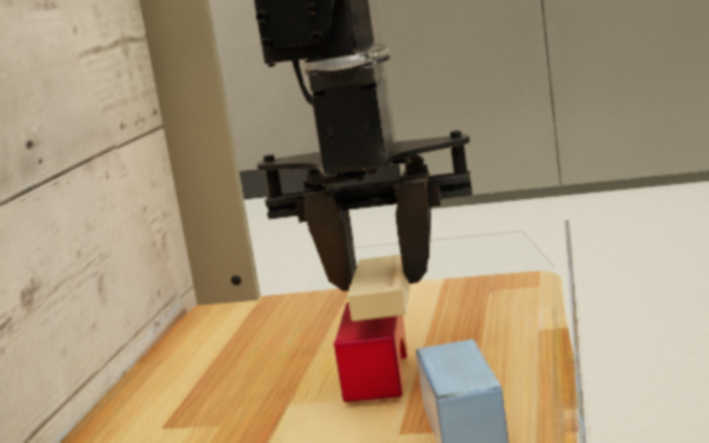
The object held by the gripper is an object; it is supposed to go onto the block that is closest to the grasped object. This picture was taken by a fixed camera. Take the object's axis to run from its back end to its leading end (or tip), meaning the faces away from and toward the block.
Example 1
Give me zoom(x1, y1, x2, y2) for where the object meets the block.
zoom(290, 230, 470, 410)
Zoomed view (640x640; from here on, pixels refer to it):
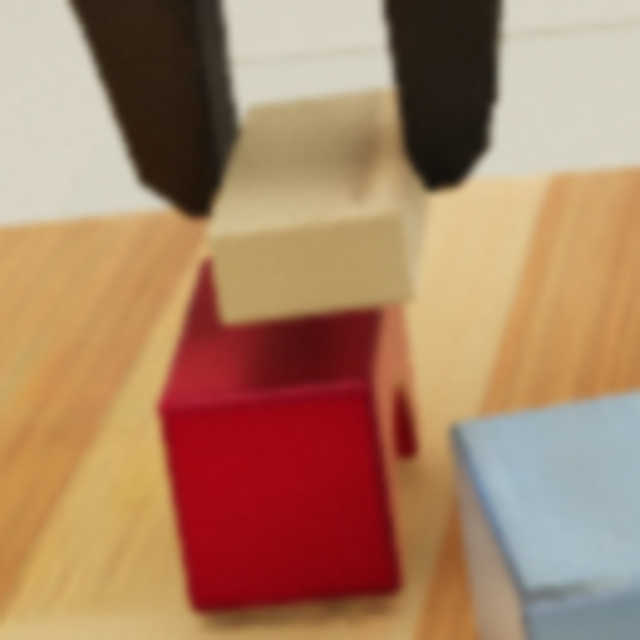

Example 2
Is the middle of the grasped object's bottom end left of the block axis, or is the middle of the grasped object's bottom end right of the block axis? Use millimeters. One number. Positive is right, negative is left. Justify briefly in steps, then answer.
Leading end at [334, 243], block at [280, 313]
Gap along the axis ≈ 10.6 mm
Pushed straight on, it lands at [344, 316]
Its miss has a component of 62.9 px right
Scale that way ≈ 7.25 px/mm
Offset = 62.9 / 7.25 = 8.7 mm
Answer: 8.7

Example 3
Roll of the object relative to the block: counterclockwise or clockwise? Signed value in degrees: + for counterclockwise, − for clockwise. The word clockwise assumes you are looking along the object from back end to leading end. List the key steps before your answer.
Across its leading end, its midline runs from [243, 254] to [425, 231]
Matched to the block, that would run from [243, 254] to [425, 231]
So it's rolled about 0°
Answer: 0

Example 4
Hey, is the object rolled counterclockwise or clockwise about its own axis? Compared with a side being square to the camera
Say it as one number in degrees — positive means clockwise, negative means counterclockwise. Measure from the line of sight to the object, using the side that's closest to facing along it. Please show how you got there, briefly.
Across its leading end, its midline runs from [243, 254] to [425, 231]
Square to the camera, that would run from [242, 258] to [425, 228]
So it's rolled about 7° clockwise
Answer: 7

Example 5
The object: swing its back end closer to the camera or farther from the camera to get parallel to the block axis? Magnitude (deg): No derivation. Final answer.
closer, 1 degree

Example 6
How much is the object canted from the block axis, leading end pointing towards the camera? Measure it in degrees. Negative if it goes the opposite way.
1

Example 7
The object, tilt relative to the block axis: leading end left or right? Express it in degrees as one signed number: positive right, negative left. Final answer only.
1
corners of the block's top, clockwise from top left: [198, 253], [395, 232], [373, 379], [153, 402]
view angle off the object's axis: 72 degrees
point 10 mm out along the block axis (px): [270, 245]
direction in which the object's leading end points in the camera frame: [0.16, 0.96, 0.23]
